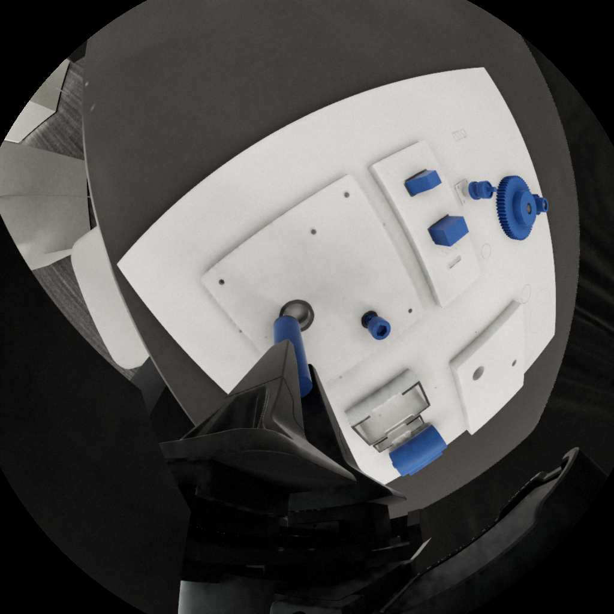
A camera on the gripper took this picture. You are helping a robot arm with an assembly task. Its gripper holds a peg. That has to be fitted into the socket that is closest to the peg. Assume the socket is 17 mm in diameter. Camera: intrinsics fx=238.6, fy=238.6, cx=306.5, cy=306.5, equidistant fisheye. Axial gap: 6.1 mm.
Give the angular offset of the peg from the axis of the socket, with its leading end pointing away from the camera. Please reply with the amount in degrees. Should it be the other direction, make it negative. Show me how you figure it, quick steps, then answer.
Leading end at (286, 326)
10 mm back along its center line: (287, 335)
If it were straight, that would be at (287, 333)
The difference has a component of 2.7 px further from the camera
At about 1.61 px/mm, that's 2.7 / 1.61 = 1.7 mm
Its back end leans asin(1.7 / 10) = 10° that way, so its leading end points nearer to the camera
Answer: -10
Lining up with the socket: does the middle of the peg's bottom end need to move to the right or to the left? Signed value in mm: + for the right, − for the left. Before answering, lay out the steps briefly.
Leading end at (286, 326), socket at (296, 316)
Gap along the axis ≈ 6.1 mm
Pushed straight in, it lands at (285, 322)
Its miss has a component of 12.2 px to the left
Scale that way ≈ 1.61 px/mm
Offset = 12.2 / 1.61 = 7.6 mm
Answer: 7.6
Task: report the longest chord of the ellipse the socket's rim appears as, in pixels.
28 px
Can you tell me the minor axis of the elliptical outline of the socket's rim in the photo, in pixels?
26 px
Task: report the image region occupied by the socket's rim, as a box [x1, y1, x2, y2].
[282, 303, 310, 329]
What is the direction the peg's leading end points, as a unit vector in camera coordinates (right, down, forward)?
[-0.14, -0.46, 0.87]
